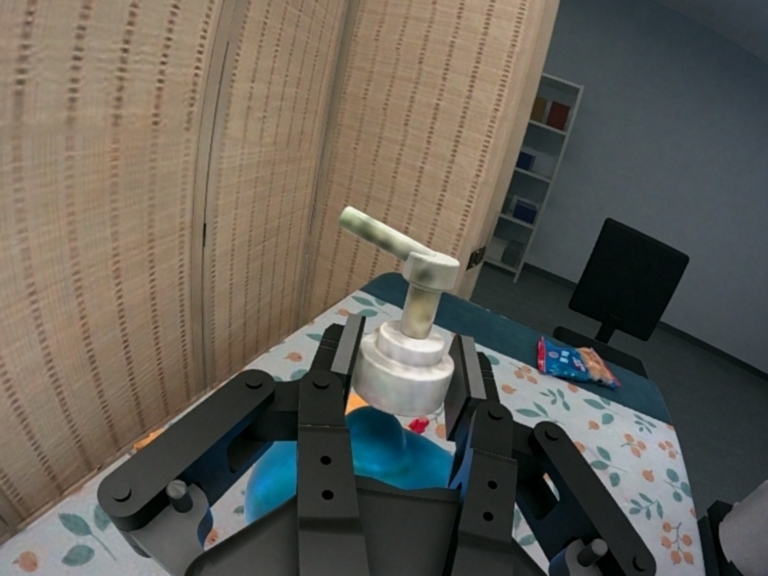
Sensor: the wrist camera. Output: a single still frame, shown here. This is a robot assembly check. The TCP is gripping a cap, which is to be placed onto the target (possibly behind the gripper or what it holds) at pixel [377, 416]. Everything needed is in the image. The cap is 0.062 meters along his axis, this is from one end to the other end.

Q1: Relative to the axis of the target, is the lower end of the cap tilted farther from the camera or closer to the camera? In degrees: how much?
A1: closer, 8.8 deg
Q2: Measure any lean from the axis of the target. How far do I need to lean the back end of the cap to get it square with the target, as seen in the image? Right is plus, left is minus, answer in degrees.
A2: 2.8°
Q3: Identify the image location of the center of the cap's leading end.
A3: (397, 389)
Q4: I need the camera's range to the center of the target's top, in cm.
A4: 16.0 cm
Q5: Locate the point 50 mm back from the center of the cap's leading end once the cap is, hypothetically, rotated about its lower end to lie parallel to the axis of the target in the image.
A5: (437, 273)
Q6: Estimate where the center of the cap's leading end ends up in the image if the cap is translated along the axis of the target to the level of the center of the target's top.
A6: (386, 419)
